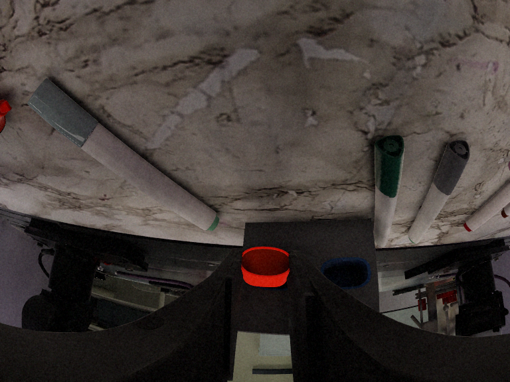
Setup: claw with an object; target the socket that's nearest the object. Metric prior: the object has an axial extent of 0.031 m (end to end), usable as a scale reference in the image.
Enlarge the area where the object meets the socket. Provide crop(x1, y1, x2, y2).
crop(210, 220, 330, 340)
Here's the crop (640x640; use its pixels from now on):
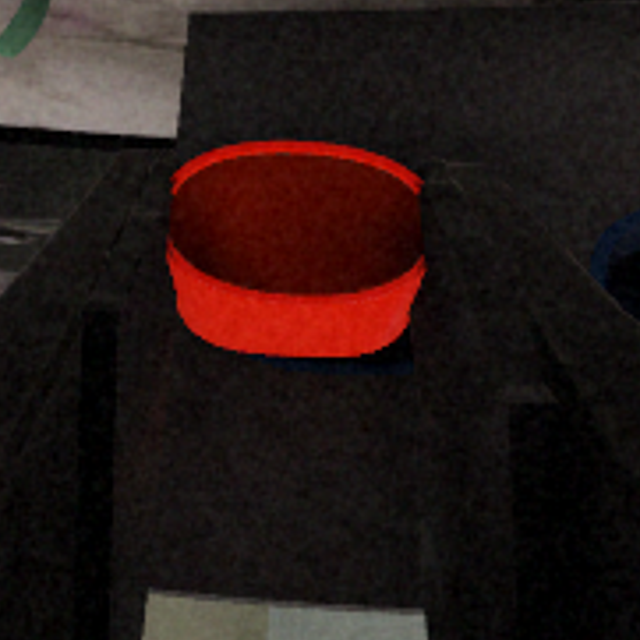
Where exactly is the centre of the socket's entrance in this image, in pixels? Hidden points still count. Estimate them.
[353, 290]
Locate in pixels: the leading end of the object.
[295, 284]
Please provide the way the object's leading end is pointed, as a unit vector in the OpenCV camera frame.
[0.03, 0.52, 0.85]
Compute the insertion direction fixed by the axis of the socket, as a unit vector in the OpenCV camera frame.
[0.21, 0.51, 0.83]
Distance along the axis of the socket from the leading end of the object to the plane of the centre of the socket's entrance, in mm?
Can't tell exactly when looking along the axis: about 0 to 15 mm. A side view would settle it.
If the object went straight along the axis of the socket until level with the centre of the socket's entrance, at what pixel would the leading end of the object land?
[300, 289]
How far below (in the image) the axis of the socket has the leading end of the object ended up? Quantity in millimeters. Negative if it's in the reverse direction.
-0.4
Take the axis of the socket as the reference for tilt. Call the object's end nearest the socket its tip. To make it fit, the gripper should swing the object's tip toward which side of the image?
Right
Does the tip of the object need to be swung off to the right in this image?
Yes.
